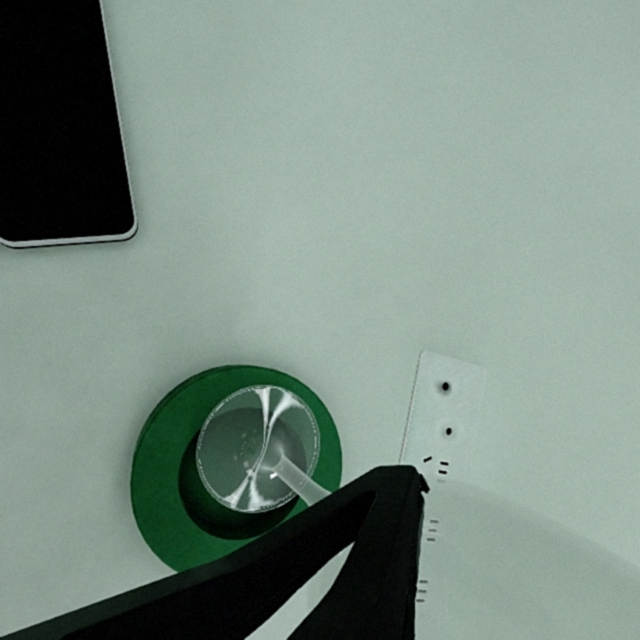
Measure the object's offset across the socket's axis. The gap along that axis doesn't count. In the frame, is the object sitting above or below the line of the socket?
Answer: Above
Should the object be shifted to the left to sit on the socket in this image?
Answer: Yes
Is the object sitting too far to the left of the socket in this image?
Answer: No
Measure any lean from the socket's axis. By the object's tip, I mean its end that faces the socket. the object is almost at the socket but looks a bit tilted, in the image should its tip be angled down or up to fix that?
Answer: its tip should be angled down.
